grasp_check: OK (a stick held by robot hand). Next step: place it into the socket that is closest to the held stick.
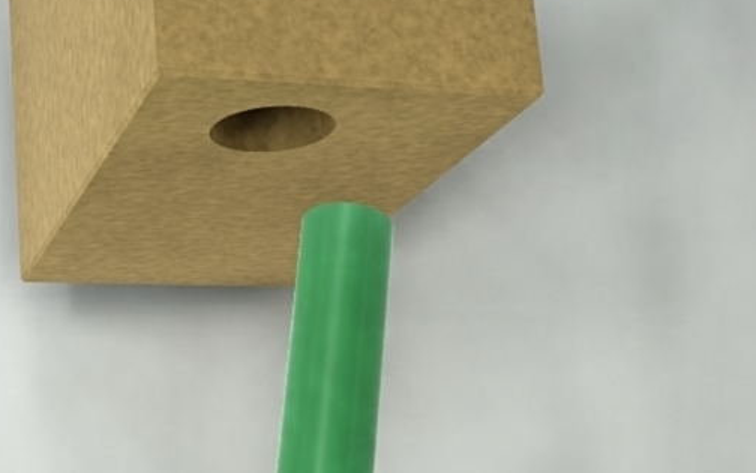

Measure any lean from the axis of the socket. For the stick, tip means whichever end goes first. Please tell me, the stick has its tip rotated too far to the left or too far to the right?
Too far to the right.

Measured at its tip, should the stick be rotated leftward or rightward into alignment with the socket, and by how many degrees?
Leftward, 10°

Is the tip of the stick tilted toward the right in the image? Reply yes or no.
yes

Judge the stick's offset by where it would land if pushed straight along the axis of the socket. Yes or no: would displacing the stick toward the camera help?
No

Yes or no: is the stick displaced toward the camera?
Yes

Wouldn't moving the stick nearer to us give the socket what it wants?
No

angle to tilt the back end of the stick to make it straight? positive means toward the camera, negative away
-11°

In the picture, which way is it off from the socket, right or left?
right

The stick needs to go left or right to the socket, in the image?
Left
